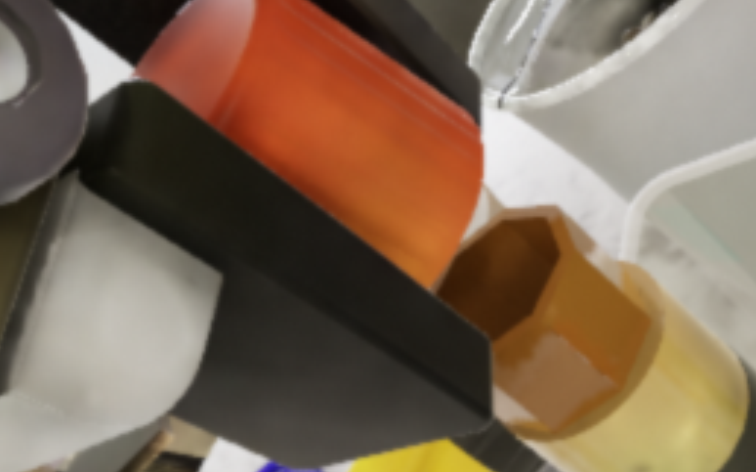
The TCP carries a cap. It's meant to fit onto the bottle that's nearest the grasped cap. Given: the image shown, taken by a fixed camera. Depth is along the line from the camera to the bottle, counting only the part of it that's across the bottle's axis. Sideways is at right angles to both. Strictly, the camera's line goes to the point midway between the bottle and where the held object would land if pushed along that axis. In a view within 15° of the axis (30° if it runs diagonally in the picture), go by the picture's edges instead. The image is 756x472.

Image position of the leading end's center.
[379, 220]
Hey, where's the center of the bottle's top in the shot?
[490, 282]
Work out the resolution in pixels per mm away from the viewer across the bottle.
6.0
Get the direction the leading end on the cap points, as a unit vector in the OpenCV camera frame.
[0.70, 0.48, 0.53]
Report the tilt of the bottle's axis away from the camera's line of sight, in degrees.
57°
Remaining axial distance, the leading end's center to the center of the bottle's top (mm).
13.2 mm
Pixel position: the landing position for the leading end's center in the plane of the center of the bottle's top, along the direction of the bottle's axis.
[480, 305]
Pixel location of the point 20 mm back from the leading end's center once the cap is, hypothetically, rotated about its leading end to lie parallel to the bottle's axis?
[196, 67]
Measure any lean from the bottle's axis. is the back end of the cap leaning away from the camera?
no
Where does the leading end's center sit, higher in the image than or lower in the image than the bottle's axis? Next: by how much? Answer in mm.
Lower, 2.2 mm
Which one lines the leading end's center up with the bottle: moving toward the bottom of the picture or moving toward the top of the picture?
Up
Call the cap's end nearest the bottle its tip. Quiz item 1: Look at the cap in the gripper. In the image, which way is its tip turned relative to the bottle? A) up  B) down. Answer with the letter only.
A
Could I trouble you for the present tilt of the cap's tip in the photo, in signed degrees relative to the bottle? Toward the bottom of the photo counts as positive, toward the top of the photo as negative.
-4°
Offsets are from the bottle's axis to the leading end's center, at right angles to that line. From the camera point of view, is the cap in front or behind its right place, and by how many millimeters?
In front, 1.0 mm
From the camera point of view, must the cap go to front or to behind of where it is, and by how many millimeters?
To behind, 1.0 mm
